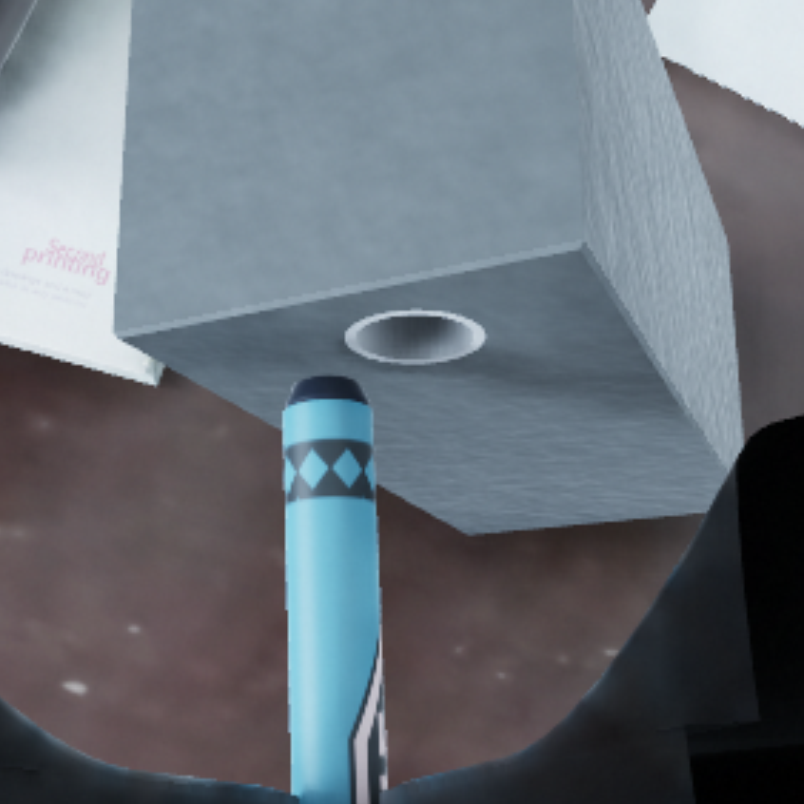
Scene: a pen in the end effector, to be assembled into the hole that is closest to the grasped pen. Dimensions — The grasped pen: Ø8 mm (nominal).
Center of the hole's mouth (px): [414, 338]
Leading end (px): [326, 380]
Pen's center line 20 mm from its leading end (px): [333, 601]
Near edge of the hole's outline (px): [417, 314]
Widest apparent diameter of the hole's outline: 119 px
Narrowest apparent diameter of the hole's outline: 45 px
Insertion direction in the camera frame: [0.00, -0.97, 0.24]
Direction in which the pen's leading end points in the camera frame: [-0.04, -0.98, 0.21]
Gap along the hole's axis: 3.9 mm
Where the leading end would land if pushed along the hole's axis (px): [327, 339]

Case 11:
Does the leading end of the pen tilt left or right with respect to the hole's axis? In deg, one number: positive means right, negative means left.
-2

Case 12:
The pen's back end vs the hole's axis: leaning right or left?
Right

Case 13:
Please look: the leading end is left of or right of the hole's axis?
Left

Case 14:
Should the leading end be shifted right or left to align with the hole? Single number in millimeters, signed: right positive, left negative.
8.0

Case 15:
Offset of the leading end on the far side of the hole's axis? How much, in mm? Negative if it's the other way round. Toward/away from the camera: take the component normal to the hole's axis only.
0.3

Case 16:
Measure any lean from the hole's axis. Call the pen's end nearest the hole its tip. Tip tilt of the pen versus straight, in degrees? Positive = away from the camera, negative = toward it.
-2°

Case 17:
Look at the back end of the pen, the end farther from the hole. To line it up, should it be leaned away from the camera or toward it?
Toward it
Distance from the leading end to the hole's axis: 8.0 mm
